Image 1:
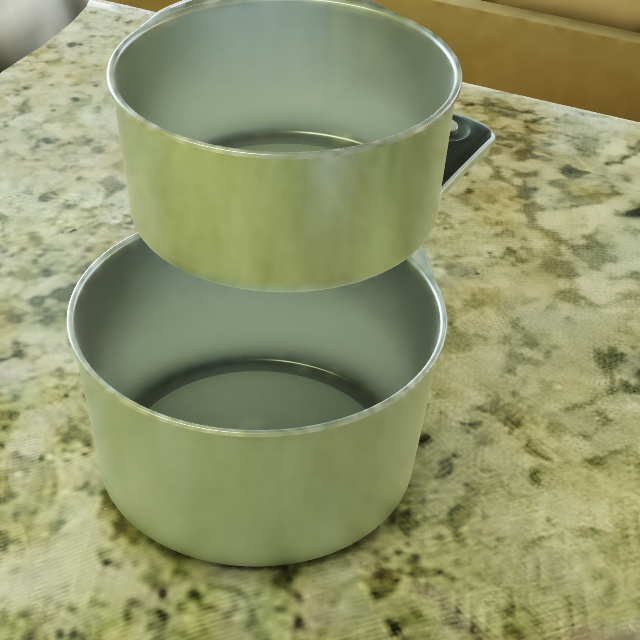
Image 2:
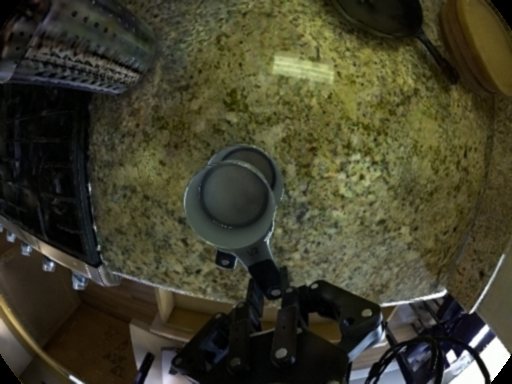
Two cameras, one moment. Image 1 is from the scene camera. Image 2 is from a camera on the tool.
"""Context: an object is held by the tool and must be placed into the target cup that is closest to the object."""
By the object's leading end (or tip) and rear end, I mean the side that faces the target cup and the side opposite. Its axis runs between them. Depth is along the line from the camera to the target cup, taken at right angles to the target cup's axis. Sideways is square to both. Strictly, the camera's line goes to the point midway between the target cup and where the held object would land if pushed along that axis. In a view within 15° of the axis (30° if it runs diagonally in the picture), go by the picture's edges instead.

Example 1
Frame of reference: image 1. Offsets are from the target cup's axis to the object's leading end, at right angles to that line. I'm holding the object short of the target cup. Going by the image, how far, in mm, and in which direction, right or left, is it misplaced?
6 mm, right
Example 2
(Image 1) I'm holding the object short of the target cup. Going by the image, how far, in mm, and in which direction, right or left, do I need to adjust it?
6 mm, left
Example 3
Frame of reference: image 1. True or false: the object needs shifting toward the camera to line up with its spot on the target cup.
True
